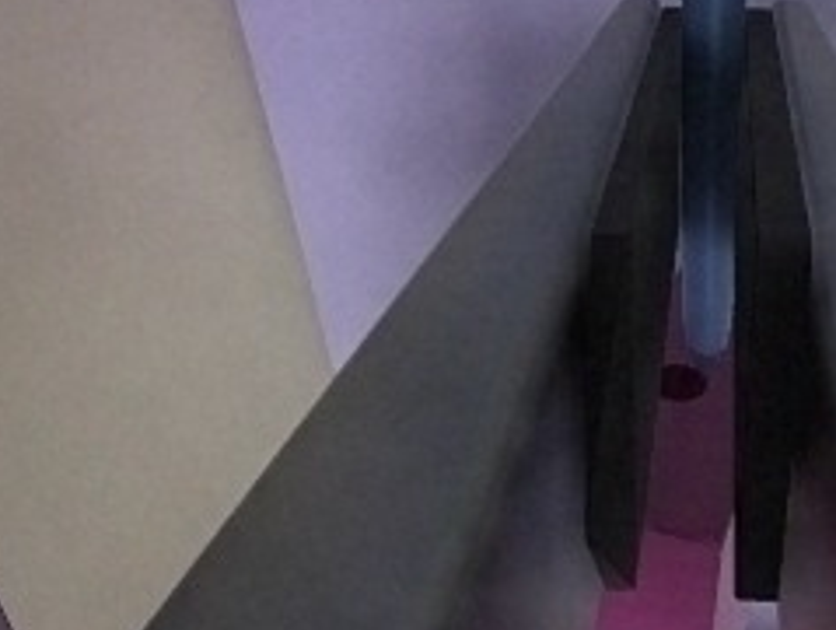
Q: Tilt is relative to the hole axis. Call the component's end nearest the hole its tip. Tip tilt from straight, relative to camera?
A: 12° away from the camera.
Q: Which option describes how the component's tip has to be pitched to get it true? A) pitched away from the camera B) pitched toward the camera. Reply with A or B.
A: B
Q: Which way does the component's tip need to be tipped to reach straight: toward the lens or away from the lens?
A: Toward the lens, by 12°.
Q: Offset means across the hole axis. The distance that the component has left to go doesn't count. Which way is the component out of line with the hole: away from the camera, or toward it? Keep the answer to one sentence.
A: It is out of line toward the camera.
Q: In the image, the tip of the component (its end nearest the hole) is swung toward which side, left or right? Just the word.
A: right
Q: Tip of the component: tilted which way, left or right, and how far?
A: 4° to the right
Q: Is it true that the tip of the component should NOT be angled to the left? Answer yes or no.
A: no
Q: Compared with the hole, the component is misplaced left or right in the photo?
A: Right
